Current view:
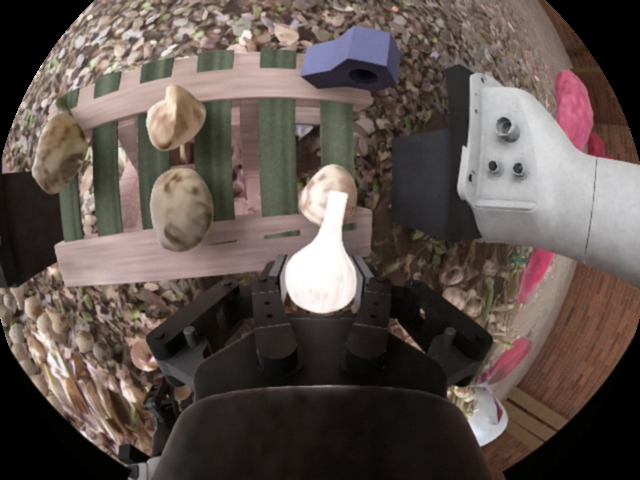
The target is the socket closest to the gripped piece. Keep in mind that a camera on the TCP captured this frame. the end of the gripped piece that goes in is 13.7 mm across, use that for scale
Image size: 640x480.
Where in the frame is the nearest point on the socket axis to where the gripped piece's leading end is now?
(342, 192)
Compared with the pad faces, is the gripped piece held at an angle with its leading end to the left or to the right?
right
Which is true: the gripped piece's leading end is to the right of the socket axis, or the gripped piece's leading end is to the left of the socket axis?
left
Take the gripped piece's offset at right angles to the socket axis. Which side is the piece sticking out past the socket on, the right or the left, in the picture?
left
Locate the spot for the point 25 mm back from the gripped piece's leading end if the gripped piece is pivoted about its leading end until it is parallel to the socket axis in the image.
(331, 231)
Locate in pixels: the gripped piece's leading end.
(339, 191)
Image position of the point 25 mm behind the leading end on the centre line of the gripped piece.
(331, 231)
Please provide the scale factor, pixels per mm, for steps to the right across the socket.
1.6
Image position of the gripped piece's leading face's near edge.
(339, 191)
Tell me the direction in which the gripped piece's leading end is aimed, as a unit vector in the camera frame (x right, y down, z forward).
[0.19, -0.96, -0.22]
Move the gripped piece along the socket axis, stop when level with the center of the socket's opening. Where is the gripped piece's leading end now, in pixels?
(360, 76)
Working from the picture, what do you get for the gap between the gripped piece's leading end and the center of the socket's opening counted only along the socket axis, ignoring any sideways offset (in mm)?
79
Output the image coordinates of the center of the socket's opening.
(363, 76)
